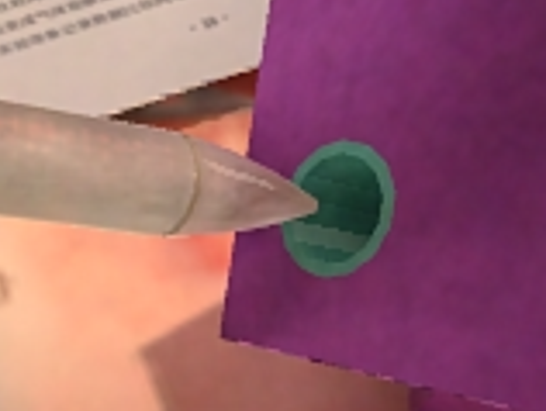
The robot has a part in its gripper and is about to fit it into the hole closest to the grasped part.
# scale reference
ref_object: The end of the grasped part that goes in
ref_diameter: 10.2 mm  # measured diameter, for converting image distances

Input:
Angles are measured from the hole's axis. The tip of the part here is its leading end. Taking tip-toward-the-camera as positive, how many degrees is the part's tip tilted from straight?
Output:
2 degrees

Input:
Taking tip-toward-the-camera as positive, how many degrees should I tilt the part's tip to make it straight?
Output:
-2 degrees

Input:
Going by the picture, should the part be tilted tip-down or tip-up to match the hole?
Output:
tip-down

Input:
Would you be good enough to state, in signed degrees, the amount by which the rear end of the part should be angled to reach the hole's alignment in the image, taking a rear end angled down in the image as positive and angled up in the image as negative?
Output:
-3°
